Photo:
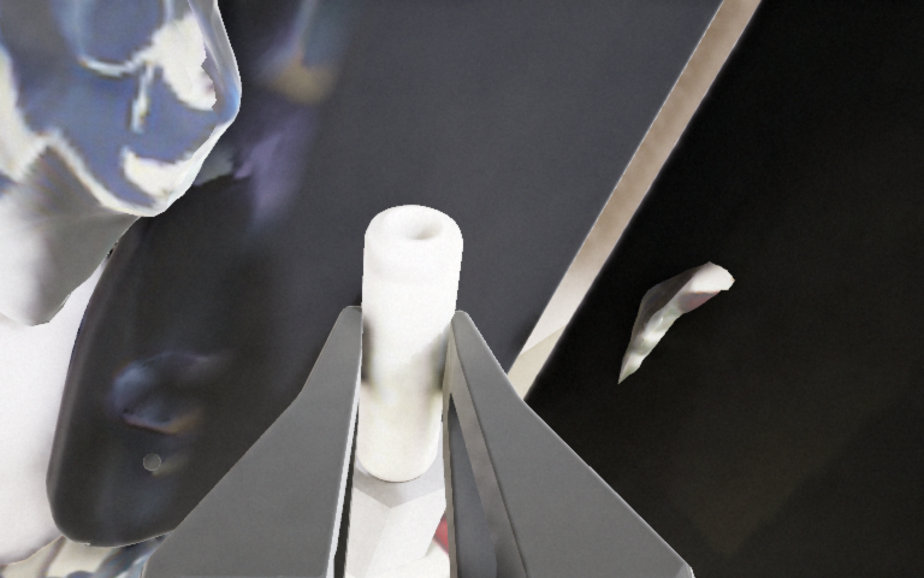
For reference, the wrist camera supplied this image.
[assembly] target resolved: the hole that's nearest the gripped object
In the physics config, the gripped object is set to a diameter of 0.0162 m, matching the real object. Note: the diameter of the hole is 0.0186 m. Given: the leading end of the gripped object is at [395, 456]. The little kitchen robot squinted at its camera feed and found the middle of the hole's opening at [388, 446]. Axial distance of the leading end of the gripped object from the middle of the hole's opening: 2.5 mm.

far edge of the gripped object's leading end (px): [404, 430]
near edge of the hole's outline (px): [376, 479]
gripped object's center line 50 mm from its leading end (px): [412, 263]
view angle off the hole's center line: 42.0 degrees
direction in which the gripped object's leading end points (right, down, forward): [-0.10, 0.76, 0.64]
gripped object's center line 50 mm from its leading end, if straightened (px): [464, 270]
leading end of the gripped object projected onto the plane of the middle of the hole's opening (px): [392, 464]
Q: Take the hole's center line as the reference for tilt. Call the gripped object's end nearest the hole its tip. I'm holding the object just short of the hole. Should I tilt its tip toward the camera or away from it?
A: Toward the camera.
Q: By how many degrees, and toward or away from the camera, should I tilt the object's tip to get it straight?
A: 2.3 degrees, toward the camera.
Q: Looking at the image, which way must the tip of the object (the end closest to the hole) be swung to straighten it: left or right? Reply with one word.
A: left
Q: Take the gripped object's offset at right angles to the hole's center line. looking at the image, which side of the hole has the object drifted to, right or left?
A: right
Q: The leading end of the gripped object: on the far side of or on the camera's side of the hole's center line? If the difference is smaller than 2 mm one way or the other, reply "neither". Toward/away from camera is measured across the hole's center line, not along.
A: camera's side
